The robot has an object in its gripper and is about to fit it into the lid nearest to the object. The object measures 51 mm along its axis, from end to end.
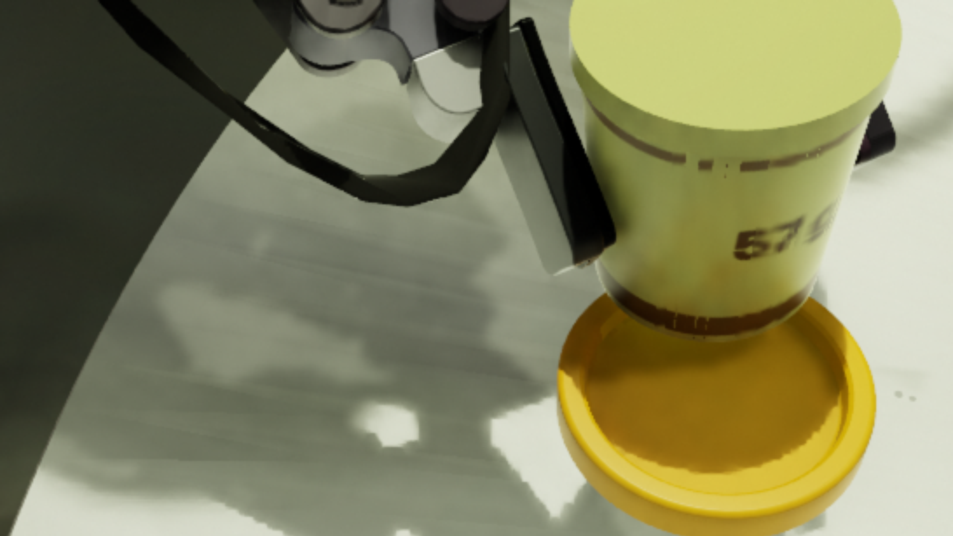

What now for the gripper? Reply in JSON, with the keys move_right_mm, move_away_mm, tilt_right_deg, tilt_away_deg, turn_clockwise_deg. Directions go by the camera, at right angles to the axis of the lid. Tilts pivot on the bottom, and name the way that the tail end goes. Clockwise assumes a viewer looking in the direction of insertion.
{"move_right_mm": 5.1, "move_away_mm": -23.8, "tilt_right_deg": 2, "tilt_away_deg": -1, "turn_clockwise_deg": 0}
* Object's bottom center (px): [704, 262]
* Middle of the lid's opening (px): [715, 379]
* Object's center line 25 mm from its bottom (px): [717, 154]
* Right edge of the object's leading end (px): [816, 278]
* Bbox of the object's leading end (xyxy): [595, 186, 815, 346]

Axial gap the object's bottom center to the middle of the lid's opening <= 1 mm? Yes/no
Yes
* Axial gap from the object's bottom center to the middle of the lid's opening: 0.8 mm
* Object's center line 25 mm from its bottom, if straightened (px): [721, 157]
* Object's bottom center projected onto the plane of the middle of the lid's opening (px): [703, 265]
